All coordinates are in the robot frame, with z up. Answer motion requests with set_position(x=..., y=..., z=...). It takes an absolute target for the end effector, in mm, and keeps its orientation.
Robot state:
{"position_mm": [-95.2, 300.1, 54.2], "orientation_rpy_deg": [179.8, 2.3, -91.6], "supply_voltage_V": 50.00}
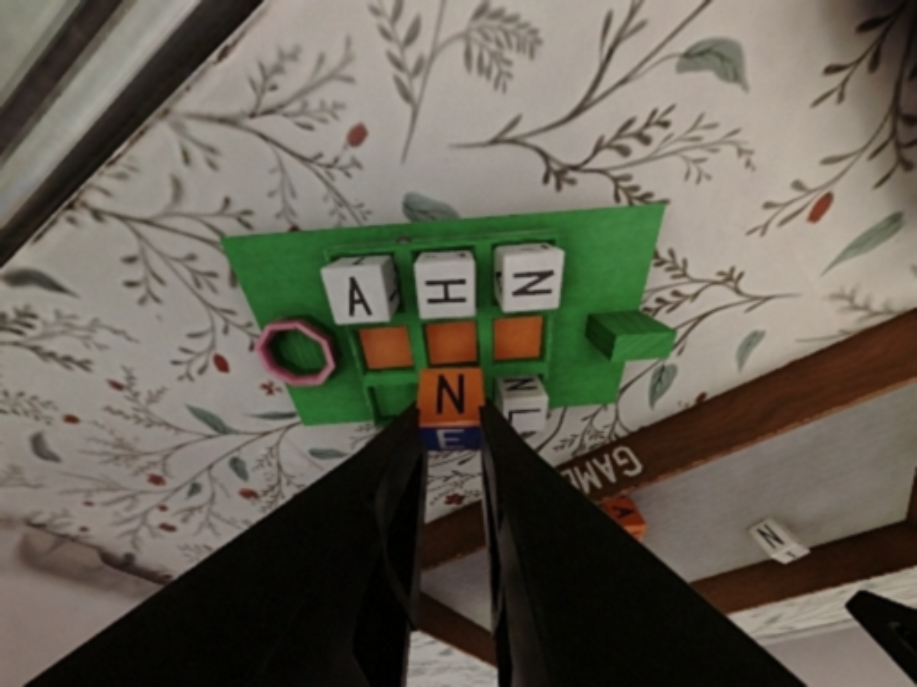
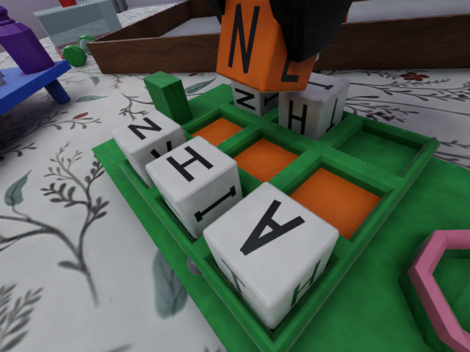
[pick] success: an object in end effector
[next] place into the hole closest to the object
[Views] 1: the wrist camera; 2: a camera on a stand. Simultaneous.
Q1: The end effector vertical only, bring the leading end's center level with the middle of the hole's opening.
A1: set_position(x=-95.2, y=300.1, z=27.9)
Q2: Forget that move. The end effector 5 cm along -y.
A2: set_position(x=-95.2, y=250.1, z=54.2)
